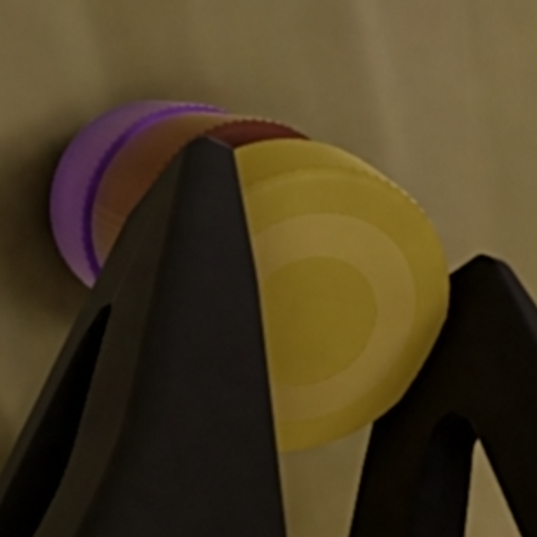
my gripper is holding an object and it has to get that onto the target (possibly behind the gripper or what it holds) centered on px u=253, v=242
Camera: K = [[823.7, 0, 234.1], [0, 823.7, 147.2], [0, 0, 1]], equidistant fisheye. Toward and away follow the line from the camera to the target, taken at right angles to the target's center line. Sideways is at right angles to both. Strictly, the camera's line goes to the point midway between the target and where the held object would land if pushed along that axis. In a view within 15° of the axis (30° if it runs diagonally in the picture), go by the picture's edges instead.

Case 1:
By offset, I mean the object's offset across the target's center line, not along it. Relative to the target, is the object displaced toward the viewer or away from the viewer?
Toward the viewer
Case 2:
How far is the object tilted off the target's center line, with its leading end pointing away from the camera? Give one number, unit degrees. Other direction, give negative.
8.1
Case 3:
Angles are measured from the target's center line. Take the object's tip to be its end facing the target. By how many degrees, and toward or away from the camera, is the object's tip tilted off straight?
8.1 degrees, away from the camera.
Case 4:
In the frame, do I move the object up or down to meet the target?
up
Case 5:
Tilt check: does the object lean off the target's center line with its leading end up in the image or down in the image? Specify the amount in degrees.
up, 13.7 deg
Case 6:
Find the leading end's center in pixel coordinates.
(277, 279)
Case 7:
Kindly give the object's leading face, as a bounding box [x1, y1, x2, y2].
[132, 137, 409, 403]
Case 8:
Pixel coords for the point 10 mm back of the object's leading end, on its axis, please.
(309, 321)
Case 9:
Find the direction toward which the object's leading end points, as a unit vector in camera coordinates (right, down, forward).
[-0.24, -0.24, 0.94]
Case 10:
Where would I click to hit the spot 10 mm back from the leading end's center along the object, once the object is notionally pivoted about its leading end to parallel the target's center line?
(332, 302)
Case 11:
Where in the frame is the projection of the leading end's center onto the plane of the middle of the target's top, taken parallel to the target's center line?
(217, 253)
